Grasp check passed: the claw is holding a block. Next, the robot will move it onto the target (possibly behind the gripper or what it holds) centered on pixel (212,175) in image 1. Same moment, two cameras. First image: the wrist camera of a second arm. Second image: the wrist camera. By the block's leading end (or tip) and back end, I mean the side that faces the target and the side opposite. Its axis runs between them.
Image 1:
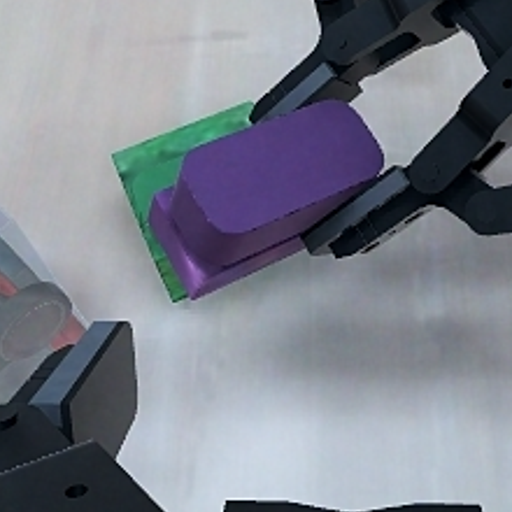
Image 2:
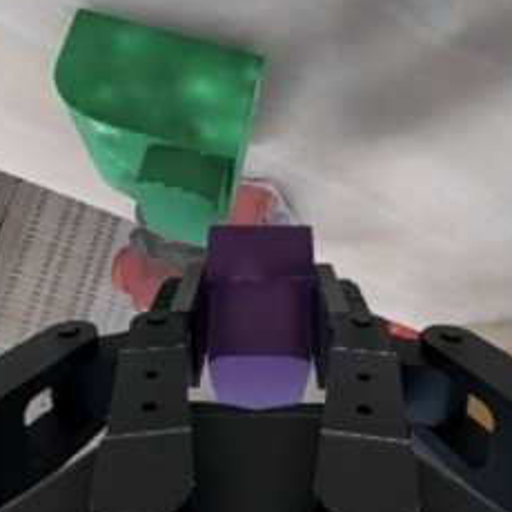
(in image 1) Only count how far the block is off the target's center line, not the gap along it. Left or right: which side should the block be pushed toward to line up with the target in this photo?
left
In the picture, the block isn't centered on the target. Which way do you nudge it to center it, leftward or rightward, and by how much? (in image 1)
Leftward, 10.7 mm
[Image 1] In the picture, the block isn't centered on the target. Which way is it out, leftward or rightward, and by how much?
Rightward, 10.7 mm
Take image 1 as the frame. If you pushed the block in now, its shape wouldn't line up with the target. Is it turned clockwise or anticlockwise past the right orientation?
It's turned anticlockwise past it.
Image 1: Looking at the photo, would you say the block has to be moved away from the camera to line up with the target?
Yes
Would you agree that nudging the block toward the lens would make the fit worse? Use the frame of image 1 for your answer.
Yes
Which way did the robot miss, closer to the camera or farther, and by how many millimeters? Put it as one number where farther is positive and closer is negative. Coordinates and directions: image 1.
-31.3 mm
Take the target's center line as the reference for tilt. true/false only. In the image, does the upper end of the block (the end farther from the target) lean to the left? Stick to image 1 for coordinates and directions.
false
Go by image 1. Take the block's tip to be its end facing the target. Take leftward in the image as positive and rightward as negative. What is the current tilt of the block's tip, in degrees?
18°
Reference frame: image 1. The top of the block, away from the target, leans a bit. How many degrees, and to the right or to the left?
18° to the right
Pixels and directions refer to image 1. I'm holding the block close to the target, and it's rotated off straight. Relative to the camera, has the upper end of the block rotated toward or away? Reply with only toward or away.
toward
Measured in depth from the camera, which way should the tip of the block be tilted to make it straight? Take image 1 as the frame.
Toward the camera
